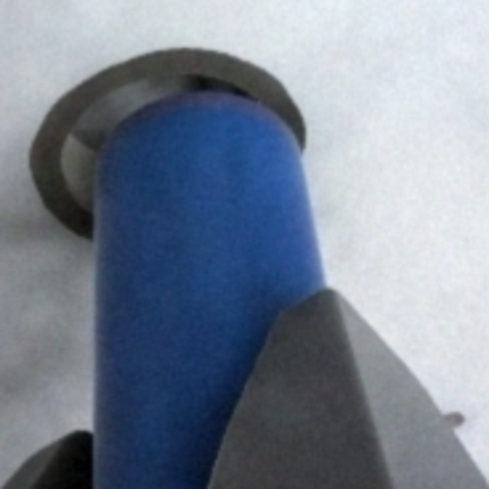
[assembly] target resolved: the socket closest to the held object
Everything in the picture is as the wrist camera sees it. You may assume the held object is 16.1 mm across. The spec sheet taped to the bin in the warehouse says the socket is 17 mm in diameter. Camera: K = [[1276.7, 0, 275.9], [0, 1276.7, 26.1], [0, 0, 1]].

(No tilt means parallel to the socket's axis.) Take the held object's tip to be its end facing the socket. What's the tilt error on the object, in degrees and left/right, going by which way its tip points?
4° right

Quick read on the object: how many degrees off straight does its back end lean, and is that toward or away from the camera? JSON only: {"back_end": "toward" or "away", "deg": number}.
{"back_end": "toward", "deg": 5}

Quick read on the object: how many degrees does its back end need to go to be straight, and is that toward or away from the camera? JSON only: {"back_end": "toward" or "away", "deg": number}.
{"back_end": "away", "deg": 5}

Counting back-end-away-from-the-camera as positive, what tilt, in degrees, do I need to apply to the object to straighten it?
5 degrees

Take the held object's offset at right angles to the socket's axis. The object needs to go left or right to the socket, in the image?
Left

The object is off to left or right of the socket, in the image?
Right

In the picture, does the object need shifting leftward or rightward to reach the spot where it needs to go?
It needs shifting leftward.
